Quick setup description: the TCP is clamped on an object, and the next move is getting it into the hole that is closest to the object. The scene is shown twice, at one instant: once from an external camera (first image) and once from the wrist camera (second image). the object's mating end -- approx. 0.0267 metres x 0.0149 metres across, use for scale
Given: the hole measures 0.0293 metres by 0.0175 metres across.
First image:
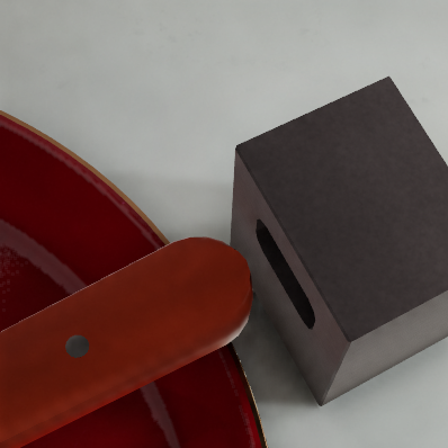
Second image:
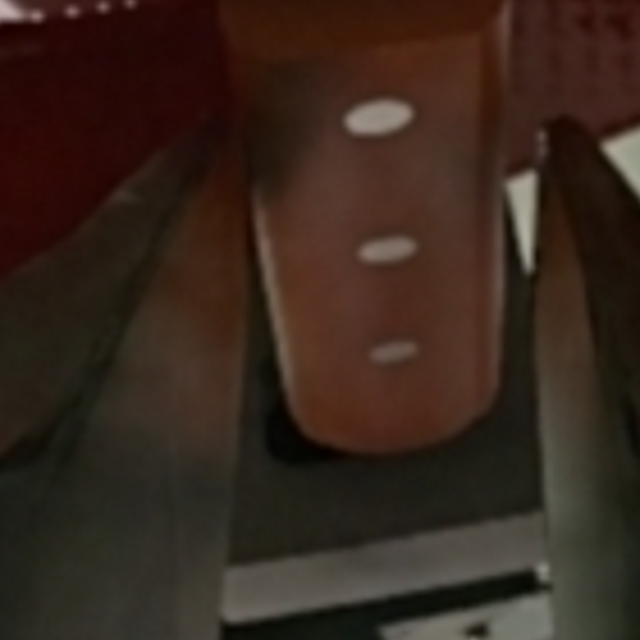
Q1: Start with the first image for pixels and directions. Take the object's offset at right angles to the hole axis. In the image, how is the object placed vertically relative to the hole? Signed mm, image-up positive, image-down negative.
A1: +5.2 mm
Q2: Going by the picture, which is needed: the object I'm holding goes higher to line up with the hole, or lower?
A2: lower
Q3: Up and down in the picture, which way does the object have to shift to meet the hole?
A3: Down
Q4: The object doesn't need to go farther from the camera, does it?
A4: Yes, it does.
